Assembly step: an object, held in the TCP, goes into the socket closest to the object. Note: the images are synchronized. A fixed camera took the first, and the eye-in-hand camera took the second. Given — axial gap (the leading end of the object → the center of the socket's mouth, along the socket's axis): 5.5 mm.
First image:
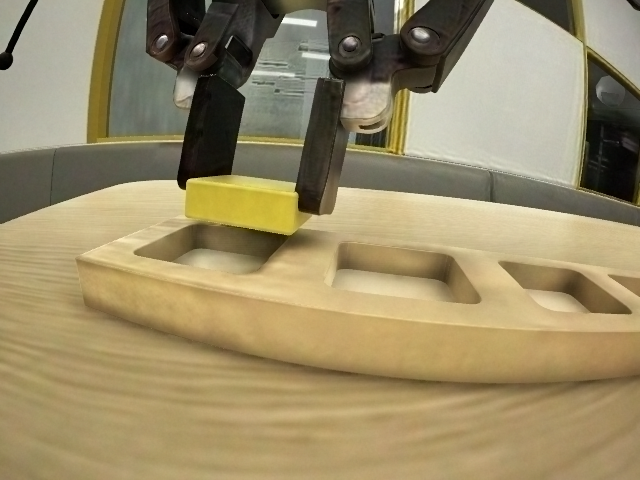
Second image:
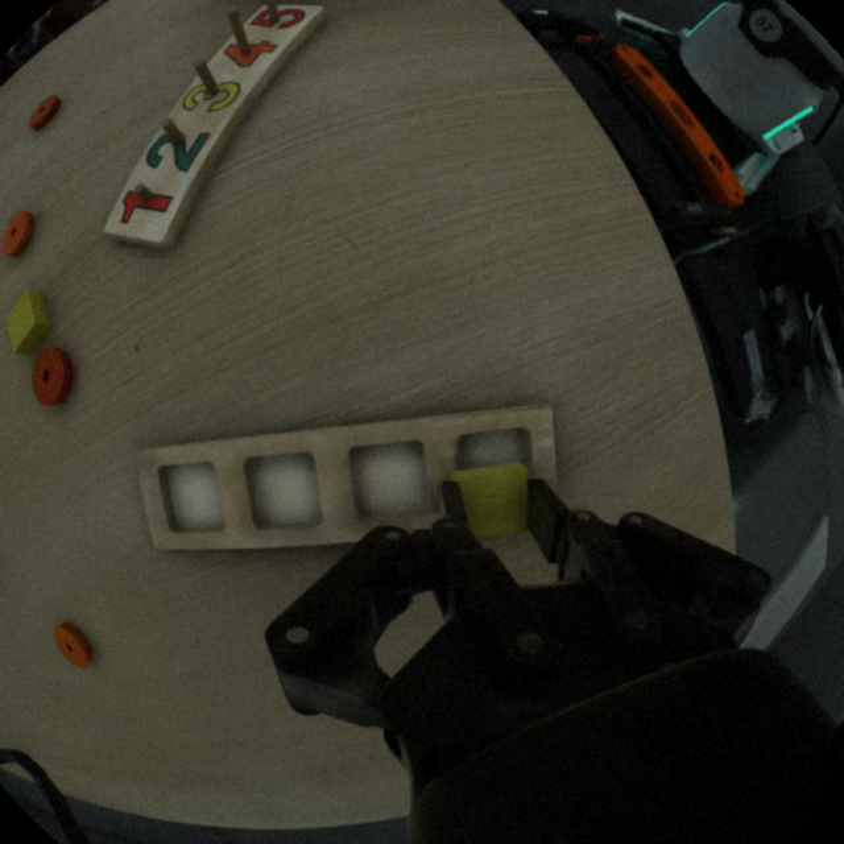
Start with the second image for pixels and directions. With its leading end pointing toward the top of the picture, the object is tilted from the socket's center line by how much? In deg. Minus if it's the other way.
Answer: 3

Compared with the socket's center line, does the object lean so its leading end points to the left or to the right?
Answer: right

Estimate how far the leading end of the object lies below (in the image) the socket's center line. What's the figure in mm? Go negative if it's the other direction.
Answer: 12.5

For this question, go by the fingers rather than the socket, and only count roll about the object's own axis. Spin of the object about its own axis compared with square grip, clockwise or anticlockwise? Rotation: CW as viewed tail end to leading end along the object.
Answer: anticlockwise
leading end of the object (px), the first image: (253, 217)
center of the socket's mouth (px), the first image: (216, 242)
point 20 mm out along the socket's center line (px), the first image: (216, 171)
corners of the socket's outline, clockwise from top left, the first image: (126, 253), (195, 222), (292, 234), (251, 276)
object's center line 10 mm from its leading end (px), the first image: (256, 184)
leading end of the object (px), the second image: (488, 497)
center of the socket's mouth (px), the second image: (497, 468)
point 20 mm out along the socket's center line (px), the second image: (510, 476)
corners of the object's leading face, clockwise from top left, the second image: (451, 471), (520, 462), (523, 522), (457, 532)
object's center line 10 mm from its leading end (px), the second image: (493, 504)
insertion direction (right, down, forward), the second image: [-0.08, -0.06, 0.99]
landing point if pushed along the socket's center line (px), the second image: (486, 495)
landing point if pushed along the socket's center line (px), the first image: (252, 234)

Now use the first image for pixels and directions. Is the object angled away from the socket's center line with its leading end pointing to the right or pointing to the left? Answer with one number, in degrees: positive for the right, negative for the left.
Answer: -4

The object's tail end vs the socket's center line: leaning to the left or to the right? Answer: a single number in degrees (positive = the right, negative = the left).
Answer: 4
